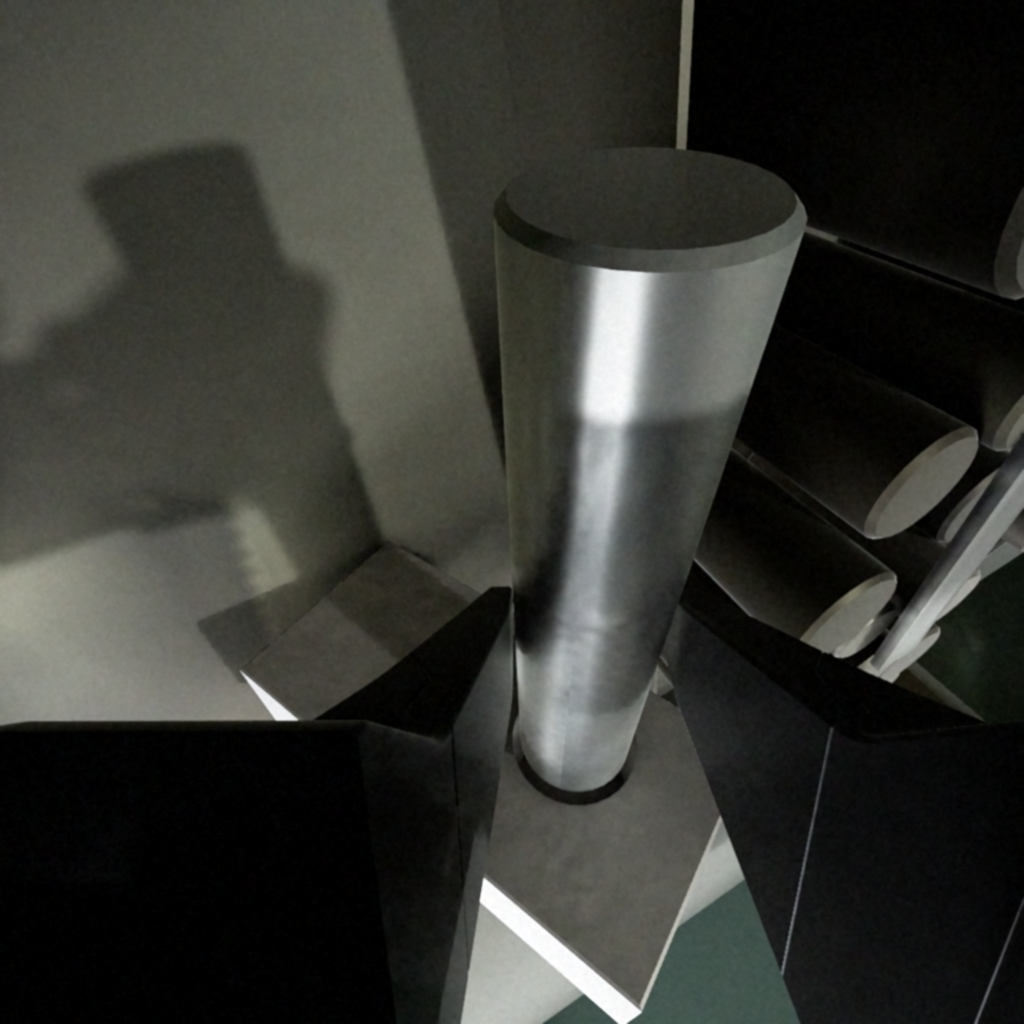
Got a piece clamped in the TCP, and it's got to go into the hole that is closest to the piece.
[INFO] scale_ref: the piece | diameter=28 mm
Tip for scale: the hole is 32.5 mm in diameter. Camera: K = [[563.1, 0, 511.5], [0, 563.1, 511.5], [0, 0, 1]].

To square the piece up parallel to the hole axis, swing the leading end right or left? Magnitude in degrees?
1° right

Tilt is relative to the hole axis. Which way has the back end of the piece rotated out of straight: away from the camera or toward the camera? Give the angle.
Toward the camera, 3°

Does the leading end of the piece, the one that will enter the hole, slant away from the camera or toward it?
away
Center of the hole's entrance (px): [574, 739]
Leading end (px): [574, 735]
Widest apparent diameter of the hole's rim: 127 px
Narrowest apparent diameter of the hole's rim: 119 px
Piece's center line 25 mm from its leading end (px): [579, 693]
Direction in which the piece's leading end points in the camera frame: [0.03, 0.67, 0.74]
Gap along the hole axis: 1 mm
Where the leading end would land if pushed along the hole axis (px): [573, 737]
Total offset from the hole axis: 0 mm
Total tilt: 3°
